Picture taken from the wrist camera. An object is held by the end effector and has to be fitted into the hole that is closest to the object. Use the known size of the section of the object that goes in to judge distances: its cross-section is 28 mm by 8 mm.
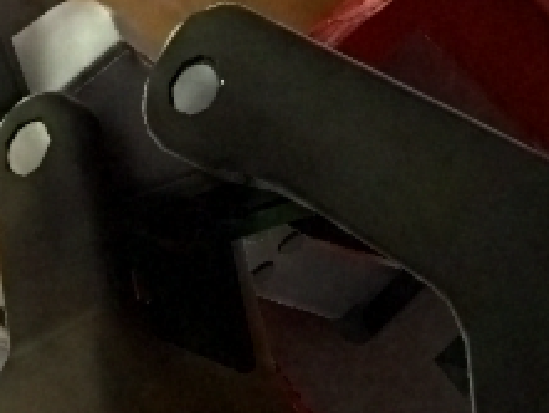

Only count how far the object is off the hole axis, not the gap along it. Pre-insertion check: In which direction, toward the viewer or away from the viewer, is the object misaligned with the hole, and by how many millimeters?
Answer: Away from the viewer, 2.8 mm
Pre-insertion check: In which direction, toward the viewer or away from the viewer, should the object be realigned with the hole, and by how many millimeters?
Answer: Toward the viewer, 2.8 mm
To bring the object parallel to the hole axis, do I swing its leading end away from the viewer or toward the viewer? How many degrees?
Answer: away, 3°
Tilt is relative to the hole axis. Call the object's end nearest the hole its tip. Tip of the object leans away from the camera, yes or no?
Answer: No
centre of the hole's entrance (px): (391,274)
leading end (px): (373,265)
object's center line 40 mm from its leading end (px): (290,230)
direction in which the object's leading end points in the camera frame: [0.51, 0.38, 0.77]
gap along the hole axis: 4.2 mm
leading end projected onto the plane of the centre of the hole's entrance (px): (380,268)
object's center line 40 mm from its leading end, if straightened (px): (298,235)
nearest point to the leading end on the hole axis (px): (384,271)
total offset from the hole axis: 2.8 mm
